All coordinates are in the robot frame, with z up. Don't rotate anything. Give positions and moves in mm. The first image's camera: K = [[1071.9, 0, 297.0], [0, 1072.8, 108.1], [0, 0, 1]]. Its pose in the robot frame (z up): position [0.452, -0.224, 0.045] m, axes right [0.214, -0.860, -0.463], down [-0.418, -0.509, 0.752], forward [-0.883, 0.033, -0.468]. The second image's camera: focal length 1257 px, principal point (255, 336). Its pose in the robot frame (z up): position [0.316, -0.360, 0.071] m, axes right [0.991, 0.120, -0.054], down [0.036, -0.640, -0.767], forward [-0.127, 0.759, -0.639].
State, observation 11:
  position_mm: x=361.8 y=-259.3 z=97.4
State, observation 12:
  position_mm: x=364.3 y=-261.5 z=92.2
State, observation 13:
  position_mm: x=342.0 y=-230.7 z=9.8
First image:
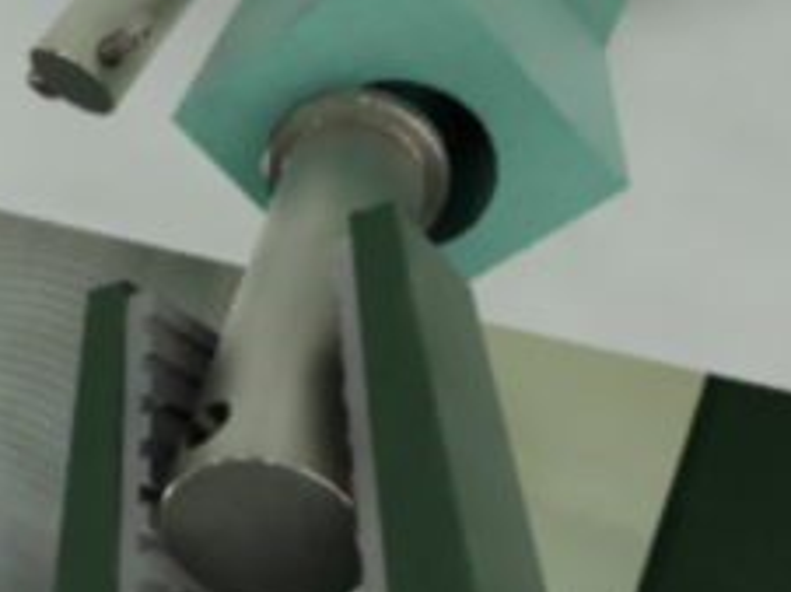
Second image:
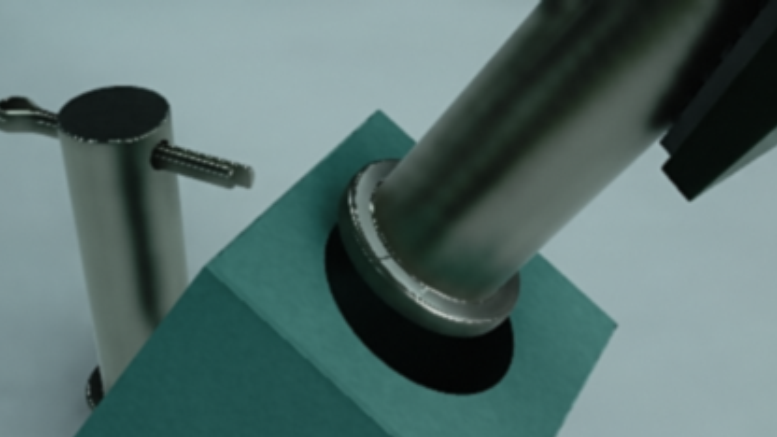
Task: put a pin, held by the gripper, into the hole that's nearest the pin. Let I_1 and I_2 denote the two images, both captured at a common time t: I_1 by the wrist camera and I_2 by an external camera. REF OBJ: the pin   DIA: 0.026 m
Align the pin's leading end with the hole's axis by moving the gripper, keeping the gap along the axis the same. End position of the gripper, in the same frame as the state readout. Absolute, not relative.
x=343.1 y=-236.1 z=8.3

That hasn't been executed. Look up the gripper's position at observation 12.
x=364.3 y=-261.5 z=92.2
